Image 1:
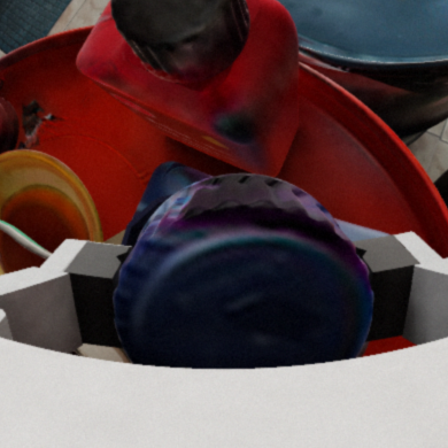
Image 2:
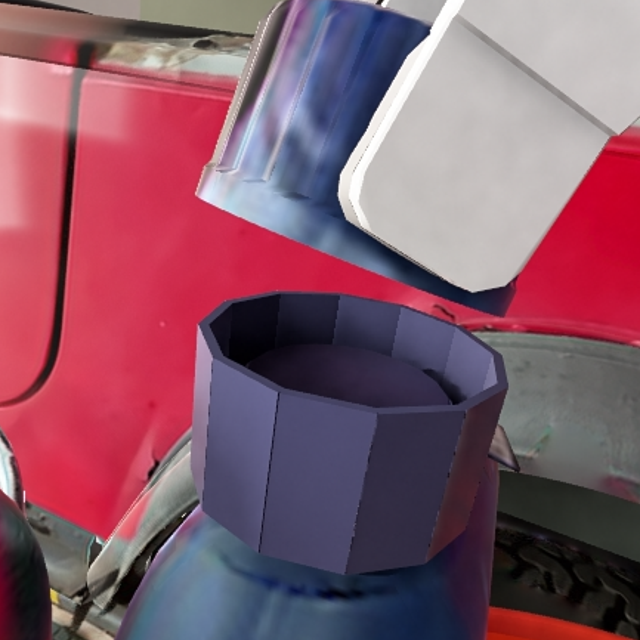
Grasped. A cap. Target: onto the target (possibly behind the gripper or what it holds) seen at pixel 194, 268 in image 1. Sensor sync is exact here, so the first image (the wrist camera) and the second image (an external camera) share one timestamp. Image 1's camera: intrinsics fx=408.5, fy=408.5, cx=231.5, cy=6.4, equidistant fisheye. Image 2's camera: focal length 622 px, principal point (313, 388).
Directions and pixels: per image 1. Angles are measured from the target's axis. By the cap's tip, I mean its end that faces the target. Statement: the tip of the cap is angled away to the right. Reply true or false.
false
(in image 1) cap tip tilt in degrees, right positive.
-9
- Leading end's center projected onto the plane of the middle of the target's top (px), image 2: (342, 308)
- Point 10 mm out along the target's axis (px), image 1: (184, 273)
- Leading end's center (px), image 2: (351, 254)
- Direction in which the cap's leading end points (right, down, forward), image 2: [-0.36, 0.90, 0.25]
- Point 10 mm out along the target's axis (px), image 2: (366, 269)
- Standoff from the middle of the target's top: 9 mm
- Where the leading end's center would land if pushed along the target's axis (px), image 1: (245, 269)
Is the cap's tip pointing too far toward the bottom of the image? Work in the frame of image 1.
No
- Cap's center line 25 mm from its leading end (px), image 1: (244, 322)
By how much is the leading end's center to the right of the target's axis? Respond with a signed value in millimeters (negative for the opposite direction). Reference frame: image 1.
13
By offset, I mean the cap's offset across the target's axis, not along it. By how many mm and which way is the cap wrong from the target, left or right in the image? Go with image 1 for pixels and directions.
13 mm right
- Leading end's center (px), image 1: (241, 273)
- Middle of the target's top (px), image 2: (354, 339)
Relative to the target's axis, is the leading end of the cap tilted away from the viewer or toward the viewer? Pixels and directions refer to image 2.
Toward
